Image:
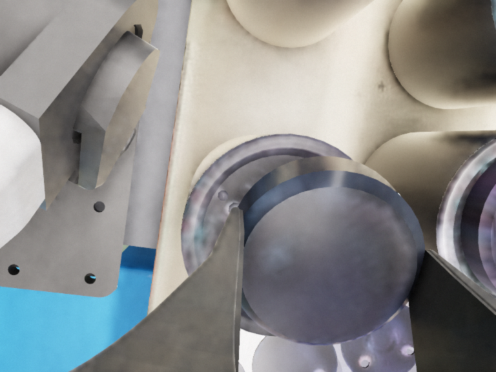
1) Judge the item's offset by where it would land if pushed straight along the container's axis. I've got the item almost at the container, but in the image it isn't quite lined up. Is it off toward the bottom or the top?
top
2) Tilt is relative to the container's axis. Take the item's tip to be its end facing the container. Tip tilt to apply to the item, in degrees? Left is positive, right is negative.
+4°
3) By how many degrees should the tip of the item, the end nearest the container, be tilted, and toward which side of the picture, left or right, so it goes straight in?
4° to the left
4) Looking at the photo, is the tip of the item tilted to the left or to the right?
To the right.
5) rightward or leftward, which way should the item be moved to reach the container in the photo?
leftward
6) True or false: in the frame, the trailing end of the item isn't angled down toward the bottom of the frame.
False
